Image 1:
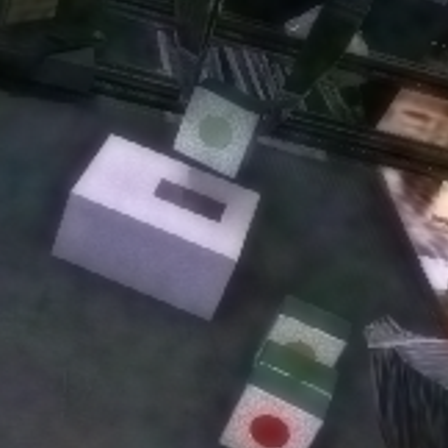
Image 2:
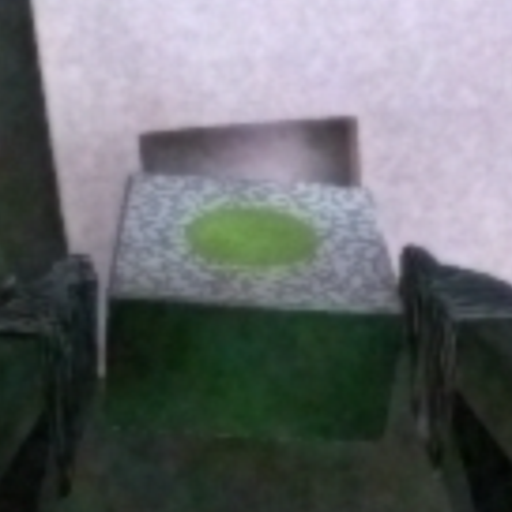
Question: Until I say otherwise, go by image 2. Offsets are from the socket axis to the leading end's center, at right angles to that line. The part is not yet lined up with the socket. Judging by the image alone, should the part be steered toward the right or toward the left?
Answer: Toward the right

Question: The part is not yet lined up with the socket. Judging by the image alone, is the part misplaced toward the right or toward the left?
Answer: Toward the left

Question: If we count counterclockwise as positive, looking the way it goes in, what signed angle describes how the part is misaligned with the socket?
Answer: -9°

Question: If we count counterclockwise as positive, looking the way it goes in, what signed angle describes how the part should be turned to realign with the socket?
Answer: 9°

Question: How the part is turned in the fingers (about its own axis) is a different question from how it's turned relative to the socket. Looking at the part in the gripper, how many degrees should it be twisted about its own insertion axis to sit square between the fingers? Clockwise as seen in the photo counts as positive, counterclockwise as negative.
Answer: -4°

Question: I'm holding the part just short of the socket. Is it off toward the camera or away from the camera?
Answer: It's off toward the camera.

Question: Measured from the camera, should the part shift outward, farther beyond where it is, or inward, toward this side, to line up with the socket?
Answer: Outward

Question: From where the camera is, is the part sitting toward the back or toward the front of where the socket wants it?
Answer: front
